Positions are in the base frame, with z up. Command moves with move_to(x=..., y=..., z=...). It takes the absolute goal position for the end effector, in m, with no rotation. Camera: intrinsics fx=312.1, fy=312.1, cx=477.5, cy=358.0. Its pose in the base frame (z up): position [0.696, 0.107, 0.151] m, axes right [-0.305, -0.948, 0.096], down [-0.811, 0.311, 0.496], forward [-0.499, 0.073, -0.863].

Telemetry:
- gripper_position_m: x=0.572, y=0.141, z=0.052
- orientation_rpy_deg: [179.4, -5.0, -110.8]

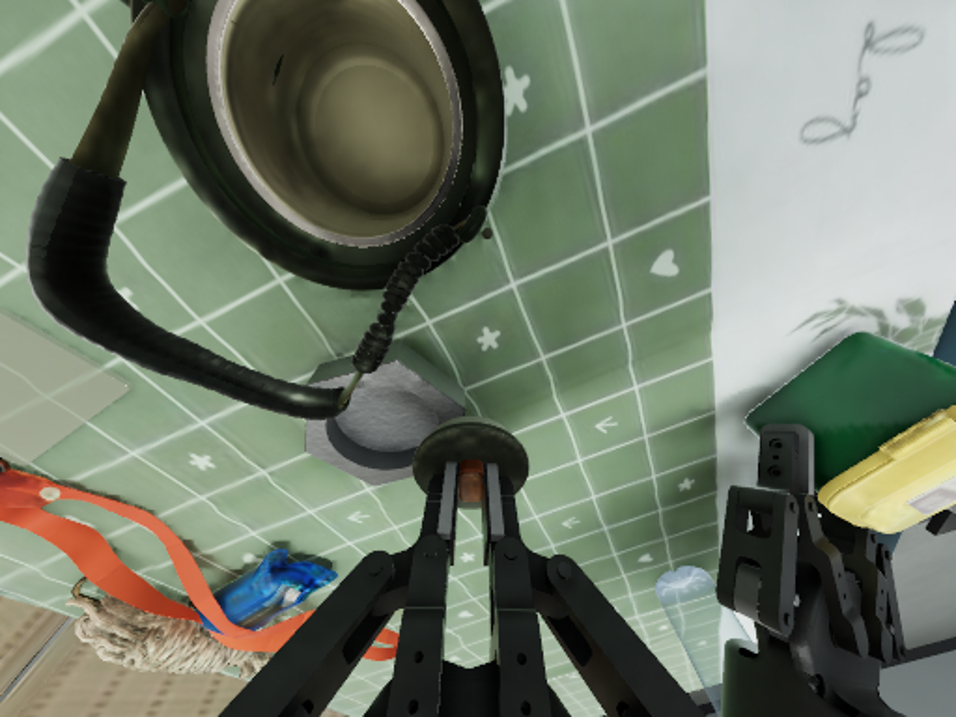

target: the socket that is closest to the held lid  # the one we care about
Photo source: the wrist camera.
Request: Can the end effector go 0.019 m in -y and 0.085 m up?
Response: move_to(x=0.572, y=0.122, z=0.137)
